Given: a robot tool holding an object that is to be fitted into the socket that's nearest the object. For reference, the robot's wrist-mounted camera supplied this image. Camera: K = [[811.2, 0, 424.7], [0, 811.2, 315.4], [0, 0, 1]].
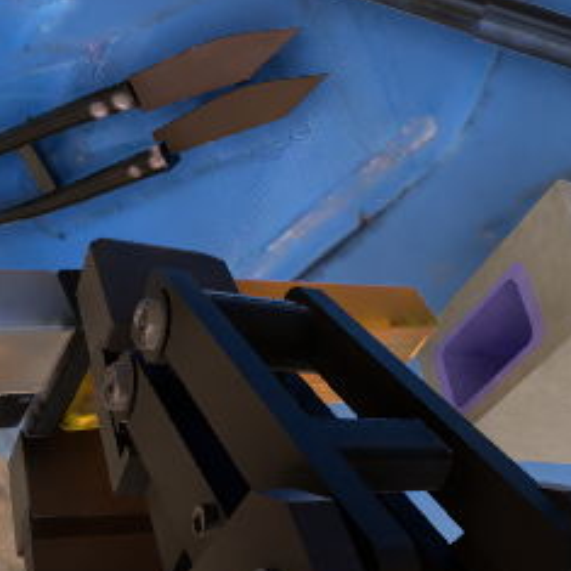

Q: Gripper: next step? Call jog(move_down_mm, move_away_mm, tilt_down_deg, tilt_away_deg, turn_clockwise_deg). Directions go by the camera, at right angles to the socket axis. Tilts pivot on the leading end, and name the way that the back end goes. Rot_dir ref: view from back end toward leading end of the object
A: jog(-2.3, -2.0, -7, 17, 9)

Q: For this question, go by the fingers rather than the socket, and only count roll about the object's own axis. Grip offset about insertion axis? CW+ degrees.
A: +7.3°

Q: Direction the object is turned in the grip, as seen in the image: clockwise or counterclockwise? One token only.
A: clockwise
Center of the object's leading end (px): (398, 343)
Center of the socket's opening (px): (484, 344)
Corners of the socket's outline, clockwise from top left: (513, 273), (535, 337), (457, 412), (440, 351)
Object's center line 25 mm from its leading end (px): (300, 347)
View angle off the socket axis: 53.8 degrees
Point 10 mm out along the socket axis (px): (444, 339)
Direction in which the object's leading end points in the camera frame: [0.66, 0.00, 0.75]
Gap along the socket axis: 19.3 mm
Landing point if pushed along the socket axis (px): (477, 354)
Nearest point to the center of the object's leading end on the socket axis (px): (405, 333)
